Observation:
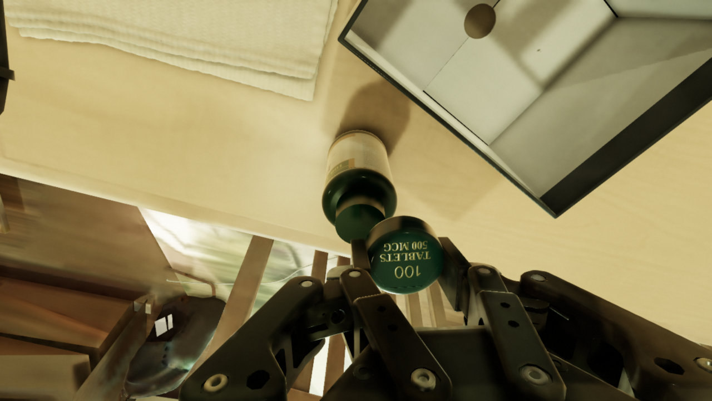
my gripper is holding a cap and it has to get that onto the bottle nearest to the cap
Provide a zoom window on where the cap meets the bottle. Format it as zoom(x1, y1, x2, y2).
zoom(310, 120, 490, 300)
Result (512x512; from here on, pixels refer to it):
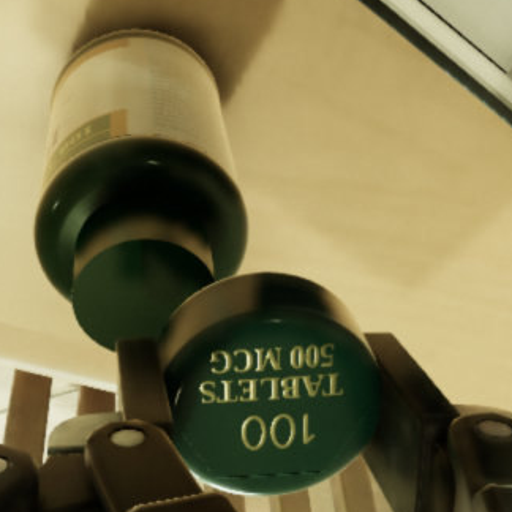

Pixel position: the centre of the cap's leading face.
(257, 362)

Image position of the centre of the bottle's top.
(144, 300)

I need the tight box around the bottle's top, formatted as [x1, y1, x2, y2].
[72, 238, 218, 356]

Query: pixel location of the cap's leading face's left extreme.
(153, 375)

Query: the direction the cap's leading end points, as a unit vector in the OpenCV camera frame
[-0.01, -0.44, 0.90]

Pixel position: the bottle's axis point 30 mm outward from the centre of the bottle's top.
(149, 398)

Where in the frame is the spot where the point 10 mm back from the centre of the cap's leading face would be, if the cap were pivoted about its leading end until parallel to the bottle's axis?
(265, 398)

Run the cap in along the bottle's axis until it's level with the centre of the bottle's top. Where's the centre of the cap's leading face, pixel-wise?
(242, 288)

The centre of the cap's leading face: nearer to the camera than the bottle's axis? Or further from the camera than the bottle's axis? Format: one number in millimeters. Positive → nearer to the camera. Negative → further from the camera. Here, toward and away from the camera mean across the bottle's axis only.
0.1

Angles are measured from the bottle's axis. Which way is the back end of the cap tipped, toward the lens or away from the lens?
Toward the lens

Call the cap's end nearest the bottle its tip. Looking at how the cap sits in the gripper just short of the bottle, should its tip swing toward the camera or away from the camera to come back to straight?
Its tip should swing 5° toward the camera.
